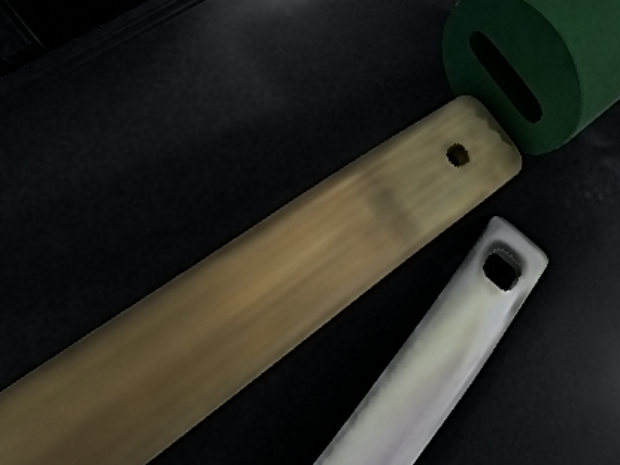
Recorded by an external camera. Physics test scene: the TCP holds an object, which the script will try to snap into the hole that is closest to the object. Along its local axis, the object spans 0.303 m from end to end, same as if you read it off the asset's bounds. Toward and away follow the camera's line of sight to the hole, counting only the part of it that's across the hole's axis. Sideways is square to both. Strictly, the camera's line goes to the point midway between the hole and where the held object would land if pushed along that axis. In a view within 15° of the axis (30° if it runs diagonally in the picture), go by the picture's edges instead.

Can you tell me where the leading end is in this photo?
(495, 129)

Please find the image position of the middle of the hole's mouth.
(505, 76)

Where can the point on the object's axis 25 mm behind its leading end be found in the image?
(434, 174)

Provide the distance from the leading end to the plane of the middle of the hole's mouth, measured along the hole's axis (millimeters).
2 mm

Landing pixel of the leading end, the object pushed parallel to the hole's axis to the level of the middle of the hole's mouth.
(499, 126)

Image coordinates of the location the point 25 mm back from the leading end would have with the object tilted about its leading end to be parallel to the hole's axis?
(432, 174)

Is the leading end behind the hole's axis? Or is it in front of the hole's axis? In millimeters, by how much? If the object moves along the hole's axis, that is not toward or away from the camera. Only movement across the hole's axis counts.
behind, 13 mm

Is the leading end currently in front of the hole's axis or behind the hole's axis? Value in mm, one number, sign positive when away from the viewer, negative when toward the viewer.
13

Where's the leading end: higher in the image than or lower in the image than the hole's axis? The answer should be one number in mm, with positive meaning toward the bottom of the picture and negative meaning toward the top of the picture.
10

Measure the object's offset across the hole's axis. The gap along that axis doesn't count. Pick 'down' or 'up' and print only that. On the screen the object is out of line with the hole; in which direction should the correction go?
up

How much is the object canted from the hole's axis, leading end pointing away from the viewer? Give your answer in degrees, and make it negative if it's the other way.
1.5
